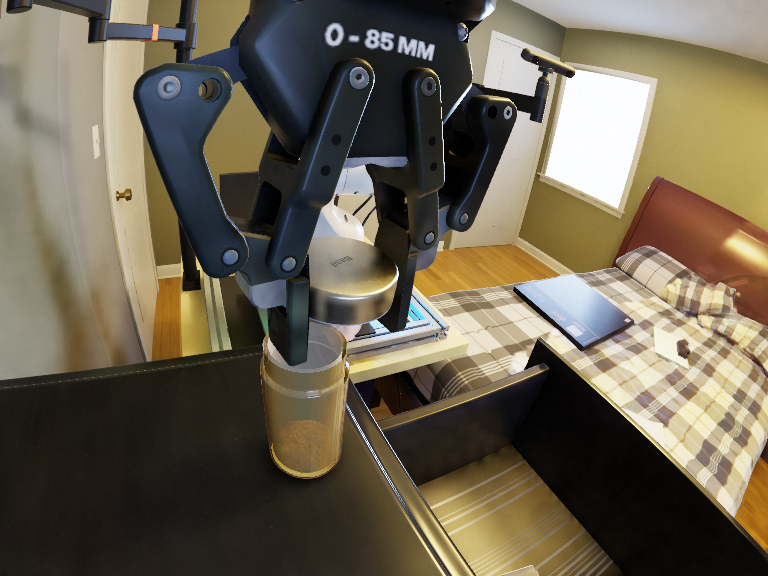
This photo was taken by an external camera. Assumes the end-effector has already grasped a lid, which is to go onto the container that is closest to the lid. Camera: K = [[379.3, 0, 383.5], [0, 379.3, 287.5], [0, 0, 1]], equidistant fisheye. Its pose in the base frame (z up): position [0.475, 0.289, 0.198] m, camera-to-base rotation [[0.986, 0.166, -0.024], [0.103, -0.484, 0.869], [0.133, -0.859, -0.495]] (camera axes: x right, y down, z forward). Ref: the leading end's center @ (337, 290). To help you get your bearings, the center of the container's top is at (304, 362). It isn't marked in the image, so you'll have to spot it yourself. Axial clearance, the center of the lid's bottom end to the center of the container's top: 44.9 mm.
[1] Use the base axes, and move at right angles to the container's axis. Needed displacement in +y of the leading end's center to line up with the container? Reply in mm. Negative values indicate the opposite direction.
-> 4
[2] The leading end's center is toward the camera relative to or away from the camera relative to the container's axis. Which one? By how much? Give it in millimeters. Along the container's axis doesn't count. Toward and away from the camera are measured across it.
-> Toward, 7 mm
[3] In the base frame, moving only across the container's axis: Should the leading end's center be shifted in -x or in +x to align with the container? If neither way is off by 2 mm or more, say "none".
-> -x
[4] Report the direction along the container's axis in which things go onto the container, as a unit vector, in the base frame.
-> [0.00, 0.00, -1.00]
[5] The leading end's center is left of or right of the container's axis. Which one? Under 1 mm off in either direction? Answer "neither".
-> Right
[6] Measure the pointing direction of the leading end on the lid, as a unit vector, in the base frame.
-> [-0.06, 0.06, -1.00]
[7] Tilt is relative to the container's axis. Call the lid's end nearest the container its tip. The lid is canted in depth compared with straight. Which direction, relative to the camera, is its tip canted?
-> Away from the camera
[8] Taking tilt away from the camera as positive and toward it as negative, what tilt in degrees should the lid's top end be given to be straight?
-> +4°
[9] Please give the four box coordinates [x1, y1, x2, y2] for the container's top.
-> [261, 335, 348, 393]
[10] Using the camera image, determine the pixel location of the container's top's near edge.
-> (302, 394)
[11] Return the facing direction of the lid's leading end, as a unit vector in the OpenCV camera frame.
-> [-0.18, 0.82, 0.54]
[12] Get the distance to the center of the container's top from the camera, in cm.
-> 18.3 cm
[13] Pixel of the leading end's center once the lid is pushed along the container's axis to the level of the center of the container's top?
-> (331, 373)
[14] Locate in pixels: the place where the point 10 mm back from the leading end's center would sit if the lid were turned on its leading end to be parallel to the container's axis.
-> (339, 267)
